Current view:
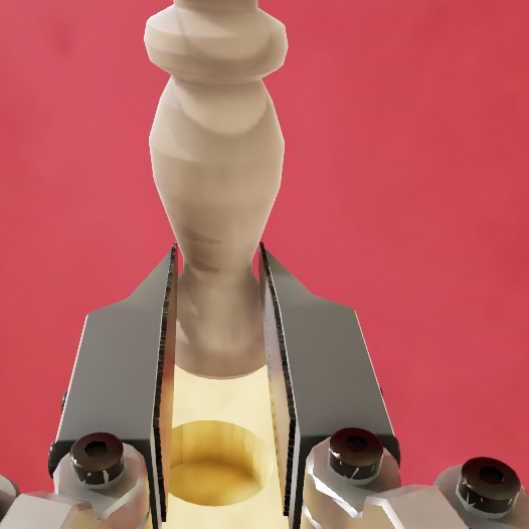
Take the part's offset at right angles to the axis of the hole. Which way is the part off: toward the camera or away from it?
Away from the camera, 9.2 mm.
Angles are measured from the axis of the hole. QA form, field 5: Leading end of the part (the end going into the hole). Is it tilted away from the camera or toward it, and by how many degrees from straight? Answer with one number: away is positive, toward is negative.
-2°
